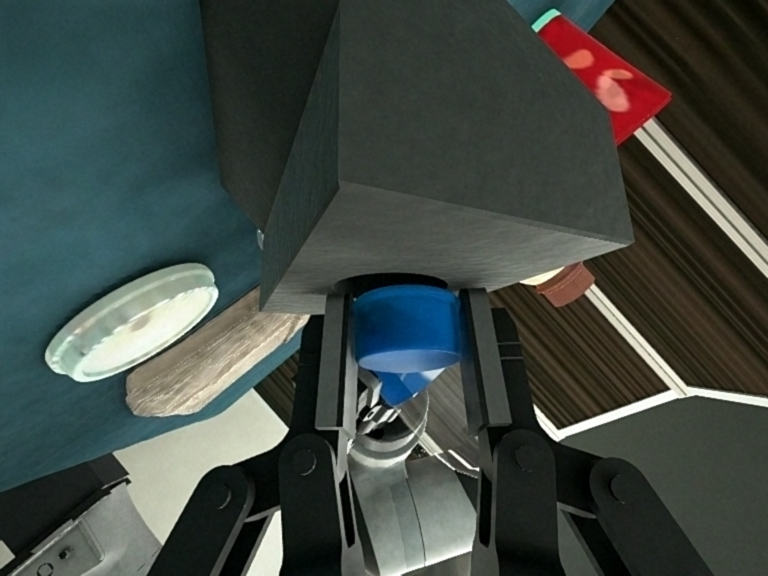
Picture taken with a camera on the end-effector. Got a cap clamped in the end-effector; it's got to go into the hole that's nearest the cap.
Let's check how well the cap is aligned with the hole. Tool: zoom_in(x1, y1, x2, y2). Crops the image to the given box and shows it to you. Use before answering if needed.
zoom_in(260, 150, 550, 440)
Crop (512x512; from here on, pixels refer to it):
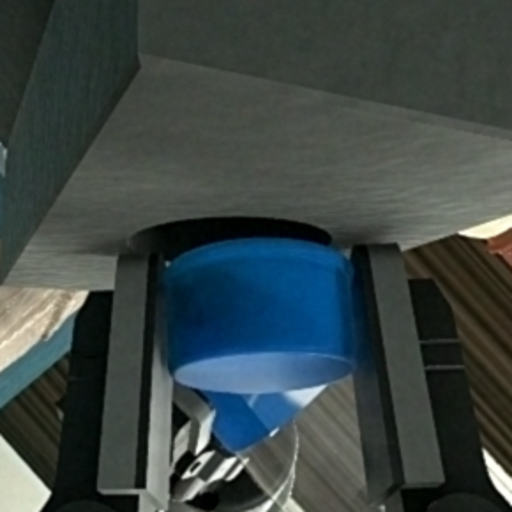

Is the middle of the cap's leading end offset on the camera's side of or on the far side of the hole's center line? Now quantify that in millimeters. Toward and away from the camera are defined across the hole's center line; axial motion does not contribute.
Far side, 2 mm

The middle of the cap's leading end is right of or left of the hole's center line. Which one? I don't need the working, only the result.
Right

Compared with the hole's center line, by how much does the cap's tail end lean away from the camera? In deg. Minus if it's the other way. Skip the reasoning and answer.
-11

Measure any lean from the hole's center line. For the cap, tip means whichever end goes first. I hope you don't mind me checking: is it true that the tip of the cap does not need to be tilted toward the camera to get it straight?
No

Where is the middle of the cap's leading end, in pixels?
[258, 274]

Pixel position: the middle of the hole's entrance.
[229, 244]

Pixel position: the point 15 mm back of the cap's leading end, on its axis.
[261, 359]

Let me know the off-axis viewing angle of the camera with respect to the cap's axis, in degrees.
67 deg

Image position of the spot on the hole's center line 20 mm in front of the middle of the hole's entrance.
[232, 363]

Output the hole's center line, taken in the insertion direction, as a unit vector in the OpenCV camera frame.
[-0.02, -0.97, 0.24]

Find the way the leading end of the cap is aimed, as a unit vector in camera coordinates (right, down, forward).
[-0.01, -0.90, 0.43]

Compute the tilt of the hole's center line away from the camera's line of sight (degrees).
76 deg

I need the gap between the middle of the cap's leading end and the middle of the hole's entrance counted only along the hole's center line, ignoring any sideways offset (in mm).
5 mm

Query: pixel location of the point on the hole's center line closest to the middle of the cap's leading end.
[230, 272]

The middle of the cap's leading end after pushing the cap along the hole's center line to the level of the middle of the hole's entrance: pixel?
[257, 246]

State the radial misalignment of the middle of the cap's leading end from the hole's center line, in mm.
5 mm
